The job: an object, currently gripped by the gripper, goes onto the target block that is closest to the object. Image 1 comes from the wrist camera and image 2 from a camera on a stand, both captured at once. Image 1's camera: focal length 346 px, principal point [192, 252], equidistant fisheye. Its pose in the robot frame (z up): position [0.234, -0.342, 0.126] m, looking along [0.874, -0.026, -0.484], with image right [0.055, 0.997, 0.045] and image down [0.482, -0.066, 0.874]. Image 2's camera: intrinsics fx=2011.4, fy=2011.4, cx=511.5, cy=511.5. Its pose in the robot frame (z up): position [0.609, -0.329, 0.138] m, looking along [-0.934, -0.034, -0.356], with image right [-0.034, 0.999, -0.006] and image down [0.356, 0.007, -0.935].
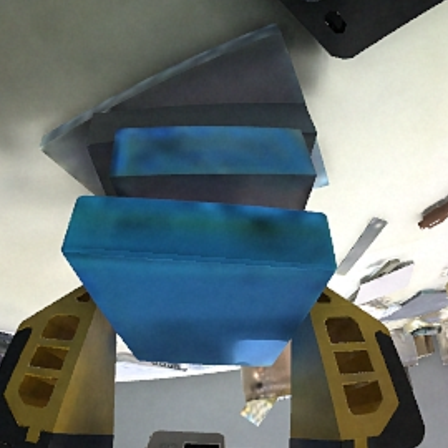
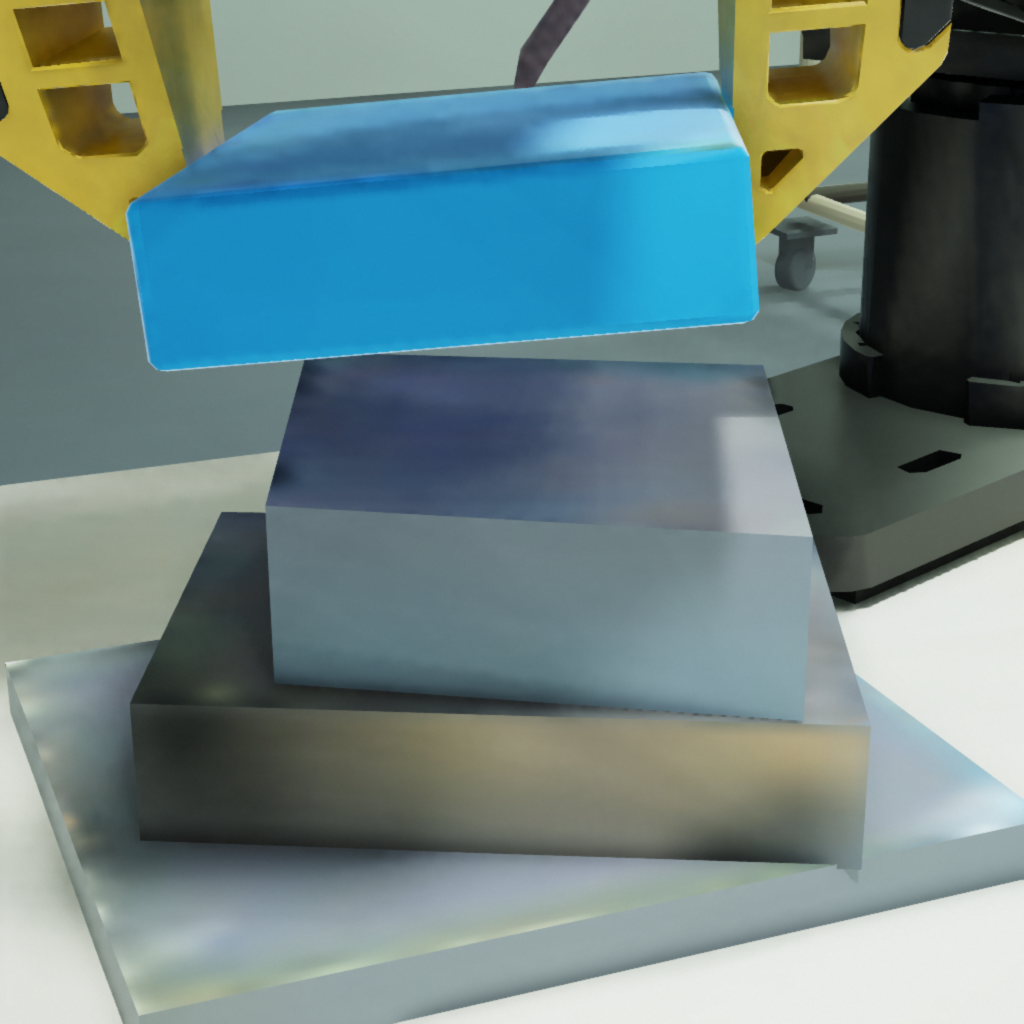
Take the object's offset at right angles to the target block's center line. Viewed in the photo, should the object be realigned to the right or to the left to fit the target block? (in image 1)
Right

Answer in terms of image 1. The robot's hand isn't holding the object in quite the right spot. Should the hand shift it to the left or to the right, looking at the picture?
It should shift it to the right.

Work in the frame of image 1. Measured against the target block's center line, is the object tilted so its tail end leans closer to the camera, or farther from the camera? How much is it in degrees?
Closer, 4°

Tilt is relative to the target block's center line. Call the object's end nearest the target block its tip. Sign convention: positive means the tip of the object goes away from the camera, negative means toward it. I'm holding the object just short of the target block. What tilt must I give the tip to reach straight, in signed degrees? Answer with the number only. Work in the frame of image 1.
-4
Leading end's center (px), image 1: [203, 283]
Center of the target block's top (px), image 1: [216, 232]
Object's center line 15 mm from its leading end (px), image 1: [202, 321]
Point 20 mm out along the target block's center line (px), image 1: [221, 277]
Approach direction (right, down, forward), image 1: [-0.05, -0.87, 0.48]
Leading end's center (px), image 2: [475, 270]
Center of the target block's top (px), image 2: [527, 431]
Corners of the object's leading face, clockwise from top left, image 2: [128, 379], [283, 234], [723, 194], [761, 325]
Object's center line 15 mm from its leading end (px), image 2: [463, 155]
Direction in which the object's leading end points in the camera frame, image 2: [0.10, 0.95, 0.28]
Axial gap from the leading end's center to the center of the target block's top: 22 mm
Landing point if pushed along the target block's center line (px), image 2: [477, 432]
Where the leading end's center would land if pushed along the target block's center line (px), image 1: [200, 233]
